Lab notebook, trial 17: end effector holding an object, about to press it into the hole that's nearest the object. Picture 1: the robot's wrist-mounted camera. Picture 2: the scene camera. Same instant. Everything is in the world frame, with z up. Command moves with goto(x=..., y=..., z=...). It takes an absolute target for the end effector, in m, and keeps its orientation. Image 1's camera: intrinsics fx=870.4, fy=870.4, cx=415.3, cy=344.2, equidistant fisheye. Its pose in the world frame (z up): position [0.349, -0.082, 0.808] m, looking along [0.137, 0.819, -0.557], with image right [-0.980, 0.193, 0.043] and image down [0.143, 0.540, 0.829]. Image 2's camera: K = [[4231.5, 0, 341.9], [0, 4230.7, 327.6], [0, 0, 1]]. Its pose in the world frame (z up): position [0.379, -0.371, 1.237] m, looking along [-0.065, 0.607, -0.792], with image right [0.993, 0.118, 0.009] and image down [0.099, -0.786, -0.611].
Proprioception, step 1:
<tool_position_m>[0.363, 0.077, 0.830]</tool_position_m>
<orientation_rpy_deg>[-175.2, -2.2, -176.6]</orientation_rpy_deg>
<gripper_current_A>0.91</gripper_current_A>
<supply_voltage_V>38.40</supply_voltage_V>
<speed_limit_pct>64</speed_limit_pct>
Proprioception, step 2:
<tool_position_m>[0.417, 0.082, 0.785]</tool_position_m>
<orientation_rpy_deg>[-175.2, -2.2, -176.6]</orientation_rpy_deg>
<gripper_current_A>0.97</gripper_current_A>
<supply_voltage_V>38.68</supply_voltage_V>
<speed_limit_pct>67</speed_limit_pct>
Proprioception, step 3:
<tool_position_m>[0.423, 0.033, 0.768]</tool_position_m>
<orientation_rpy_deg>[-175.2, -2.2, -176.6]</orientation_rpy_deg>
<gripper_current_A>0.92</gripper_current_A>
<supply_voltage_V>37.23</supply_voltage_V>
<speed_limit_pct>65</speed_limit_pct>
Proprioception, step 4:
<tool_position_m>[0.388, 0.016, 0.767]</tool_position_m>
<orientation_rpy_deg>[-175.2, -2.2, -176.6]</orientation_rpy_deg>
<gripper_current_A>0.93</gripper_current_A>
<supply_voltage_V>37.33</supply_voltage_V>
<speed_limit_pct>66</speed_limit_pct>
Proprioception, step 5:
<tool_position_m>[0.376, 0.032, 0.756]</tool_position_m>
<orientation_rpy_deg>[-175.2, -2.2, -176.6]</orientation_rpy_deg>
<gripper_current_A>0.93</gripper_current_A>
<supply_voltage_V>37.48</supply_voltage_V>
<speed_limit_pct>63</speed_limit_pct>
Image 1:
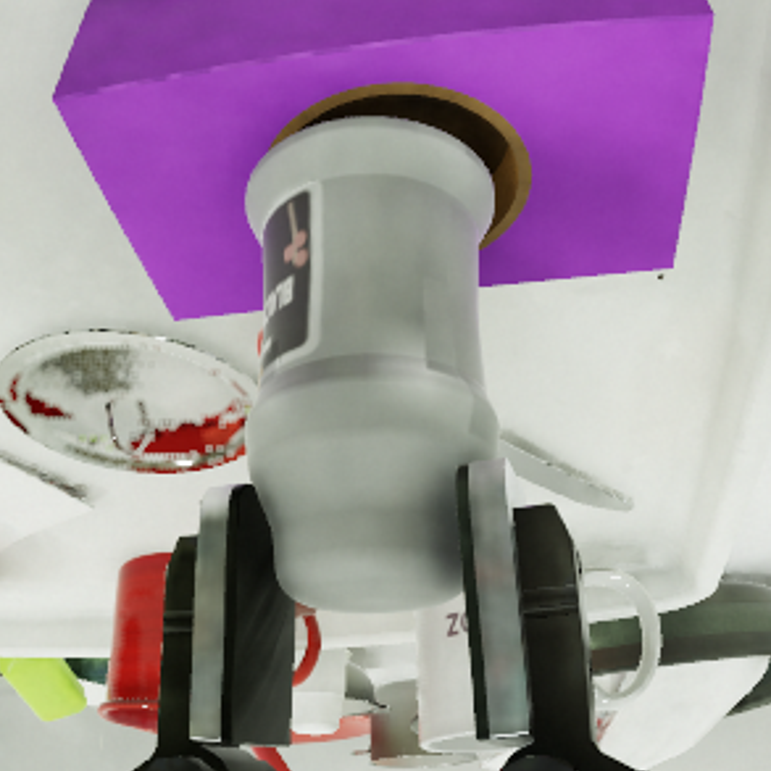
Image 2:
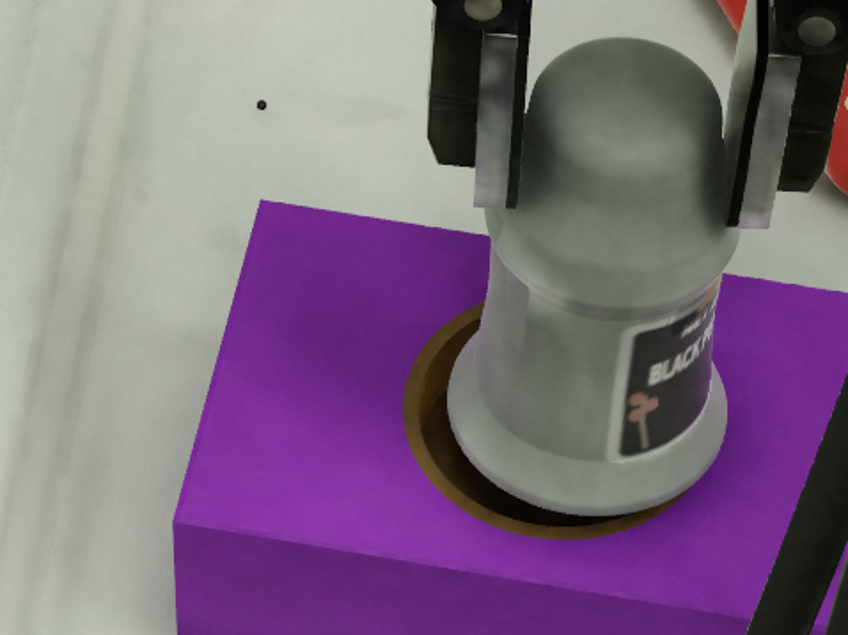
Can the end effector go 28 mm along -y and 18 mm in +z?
goto(x=0.376, y=0.004, z=0.774)
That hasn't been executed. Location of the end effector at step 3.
[0.423, 0.033, 0.768]
